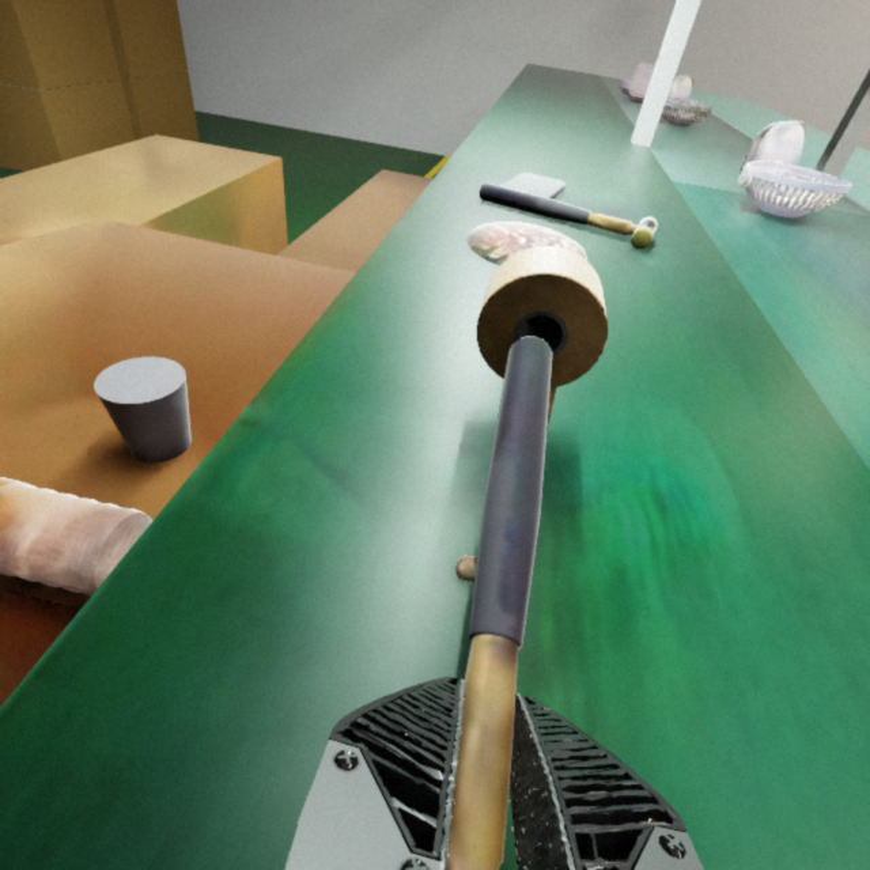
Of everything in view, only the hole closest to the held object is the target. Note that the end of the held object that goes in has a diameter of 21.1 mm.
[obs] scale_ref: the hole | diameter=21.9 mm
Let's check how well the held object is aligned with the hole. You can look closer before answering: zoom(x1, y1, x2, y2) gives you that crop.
zoom(430, 270, 630, 470)
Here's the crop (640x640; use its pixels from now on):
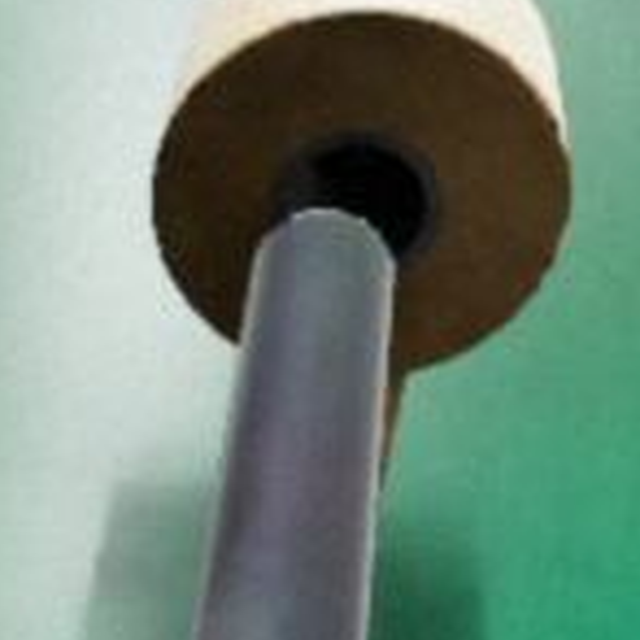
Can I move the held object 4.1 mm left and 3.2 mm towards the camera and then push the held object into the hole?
Not yet. That move goes the wrong way. Swing the held object's rear end 8.0° towards the camera, pivoting on its leading end. Move the held object 4.1 mm right and 3.2 mm towards the camera. Then slide it straight in.
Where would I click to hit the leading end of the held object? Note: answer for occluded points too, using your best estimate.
(324, 255)
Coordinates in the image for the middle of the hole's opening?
(354, 209)
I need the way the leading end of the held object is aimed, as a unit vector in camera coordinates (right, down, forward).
[0.20, -0.72, 0.66]
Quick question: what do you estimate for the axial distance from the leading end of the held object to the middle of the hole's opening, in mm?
9.3
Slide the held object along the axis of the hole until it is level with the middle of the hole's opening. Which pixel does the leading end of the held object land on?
(327, 226)
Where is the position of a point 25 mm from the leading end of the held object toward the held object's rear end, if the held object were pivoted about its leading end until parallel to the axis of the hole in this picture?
(316, 342)
